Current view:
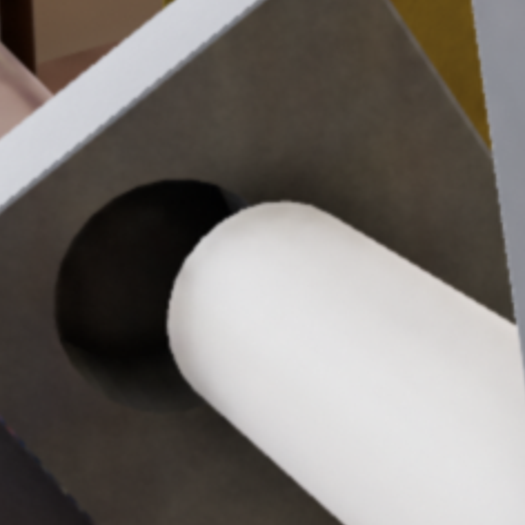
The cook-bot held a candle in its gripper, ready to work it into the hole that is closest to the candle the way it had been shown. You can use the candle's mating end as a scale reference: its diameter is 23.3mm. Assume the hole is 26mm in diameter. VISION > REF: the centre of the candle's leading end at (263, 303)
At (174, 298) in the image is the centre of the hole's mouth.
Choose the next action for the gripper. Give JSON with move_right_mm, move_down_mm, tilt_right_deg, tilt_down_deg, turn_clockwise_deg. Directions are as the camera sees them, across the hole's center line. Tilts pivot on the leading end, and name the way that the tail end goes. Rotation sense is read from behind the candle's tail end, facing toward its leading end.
{"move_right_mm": -8.4, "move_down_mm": 0.2, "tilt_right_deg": -10, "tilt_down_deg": -6, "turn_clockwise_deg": 0}

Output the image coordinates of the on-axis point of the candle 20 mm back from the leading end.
(360, 375)

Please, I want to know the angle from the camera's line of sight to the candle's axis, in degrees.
35.3

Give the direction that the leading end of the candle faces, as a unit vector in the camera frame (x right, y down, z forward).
[-0.47, -0.34, 0.81]

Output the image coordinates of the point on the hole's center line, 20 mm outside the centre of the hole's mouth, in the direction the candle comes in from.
(225, 351)

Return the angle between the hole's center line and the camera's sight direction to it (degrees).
20.9

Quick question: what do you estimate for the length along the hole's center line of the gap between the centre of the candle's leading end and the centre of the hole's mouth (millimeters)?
5.5

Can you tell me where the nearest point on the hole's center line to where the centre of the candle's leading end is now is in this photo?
(187, 311)

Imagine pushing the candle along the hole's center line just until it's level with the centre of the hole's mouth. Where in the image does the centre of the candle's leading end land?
(248, 290)
